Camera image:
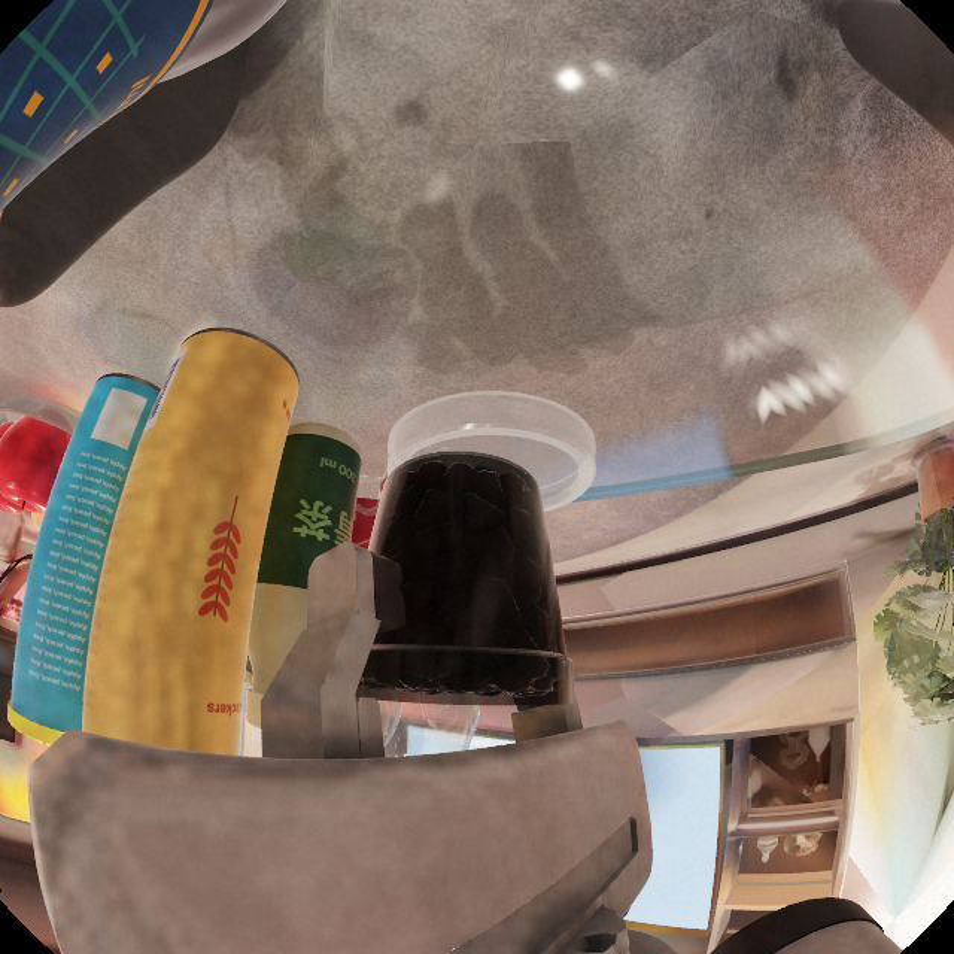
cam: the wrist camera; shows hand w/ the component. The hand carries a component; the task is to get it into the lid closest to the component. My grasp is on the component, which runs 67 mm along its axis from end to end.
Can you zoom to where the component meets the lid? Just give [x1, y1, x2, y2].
[320, 340, 740, 760]
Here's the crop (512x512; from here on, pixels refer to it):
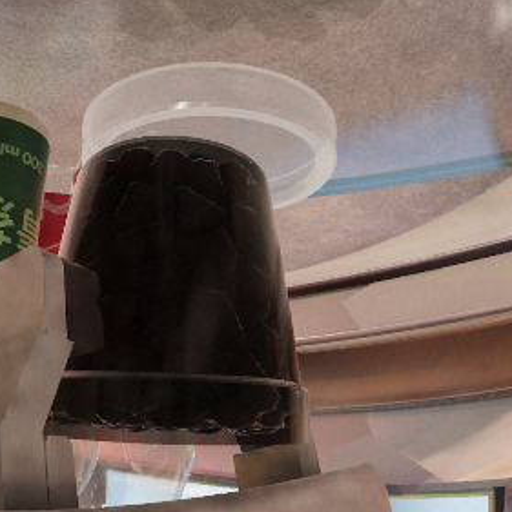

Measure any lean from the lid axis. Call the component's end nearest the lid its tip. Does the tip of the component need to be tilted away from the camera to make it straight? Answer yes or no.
no

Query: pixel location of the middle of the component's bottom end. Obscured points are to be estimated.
(173, 185)

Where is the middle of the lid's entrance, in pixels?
(209, 173)

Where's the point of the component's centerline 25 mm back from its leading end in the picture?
(169, 274)

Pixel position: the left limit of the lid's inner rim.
(98, 171)

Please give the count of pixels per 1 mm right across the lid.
3.7

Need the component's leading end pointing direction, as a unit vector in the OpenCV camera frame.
[0.02, -0.87, 0.50]

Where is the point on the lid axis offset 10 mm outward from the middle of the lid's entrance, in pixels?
(208, 208)

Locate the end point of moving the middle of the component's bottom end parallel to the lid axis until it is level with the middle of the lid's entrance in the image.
(173, 172)

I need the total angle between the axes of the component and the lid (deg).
3.8
